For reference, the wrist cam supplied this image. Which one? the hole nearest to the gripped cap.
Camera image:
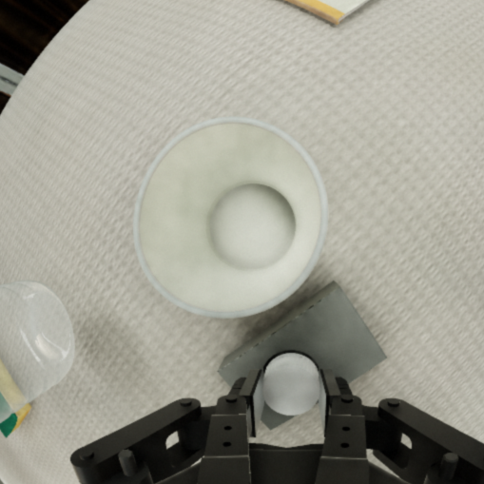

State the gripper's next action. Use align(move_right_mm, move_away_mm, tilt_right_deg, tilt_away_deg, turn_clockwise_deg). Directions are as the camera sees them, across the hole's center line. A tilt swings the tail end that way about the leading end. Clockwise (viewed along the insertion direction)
align(-0.3, 0.1, 1, 2, 0)
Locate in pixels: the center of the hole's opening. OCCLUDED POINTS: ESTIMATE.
(291,377)
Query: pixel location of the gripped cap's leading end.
(291,377)
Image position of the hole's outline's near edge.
(291,350)
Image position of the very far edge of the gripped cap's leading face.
(291,401)
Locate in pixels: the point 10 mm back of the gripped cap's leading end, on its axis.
(291,385)
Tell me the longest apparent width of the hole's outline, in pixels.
59
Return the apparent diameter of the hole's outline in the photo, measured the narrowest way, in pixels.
51
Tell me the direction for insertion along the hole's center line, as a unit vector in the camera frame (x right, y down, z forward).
[0.02, -0.21, 0.98]
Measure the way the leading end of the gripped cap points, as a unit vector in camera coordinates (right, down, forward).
[0.04, -0.19, 0.98]
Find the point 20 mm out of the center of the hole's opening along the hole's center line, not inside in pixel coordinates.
(291,394)
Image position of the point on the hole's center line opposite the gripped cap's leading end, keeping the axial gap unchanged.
(291,378)
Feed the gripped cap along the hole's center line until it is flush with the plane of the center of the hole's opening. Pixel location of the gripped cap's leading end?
(291,376)
